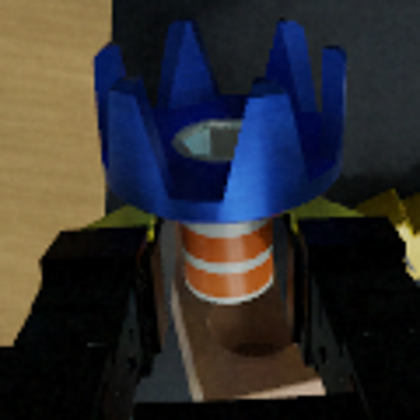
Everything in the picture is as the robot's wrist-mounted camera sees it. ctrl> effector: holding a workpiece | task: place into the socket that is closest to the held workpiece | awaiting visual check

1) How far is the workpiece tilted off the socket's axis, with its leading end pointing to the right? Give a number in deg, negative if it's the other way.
0.4

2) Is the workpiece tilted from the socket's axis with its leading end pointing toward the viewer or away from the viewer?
toward

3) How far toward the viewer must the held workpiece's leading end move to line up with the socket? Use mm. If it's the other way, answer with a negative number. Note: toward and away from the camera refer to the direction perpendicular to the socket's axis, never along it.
-1.9

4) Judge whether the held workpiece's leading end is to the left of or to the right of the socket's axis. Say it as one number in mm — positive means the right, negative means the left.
-6.9

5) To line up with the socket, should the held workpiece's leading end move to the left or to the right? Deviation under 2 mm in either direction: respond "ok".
right
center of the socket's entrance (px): (255, 320)
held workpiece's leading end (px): (229, 275)
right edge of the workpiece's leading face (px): (273, 273)
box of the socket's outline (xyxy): [207, 286, 302, 357]
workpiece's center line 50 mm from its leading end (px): (220, 104)
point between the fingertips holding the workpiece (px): (225, 206)
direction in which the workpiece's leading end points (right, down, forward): [0.02, 0.89, 0.46]
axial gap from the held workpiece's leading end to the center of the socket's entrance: 21.0 mm
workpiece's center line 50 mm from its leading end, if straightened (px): (221, 114)
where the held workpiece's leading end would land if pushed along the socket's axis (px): (232, 325)
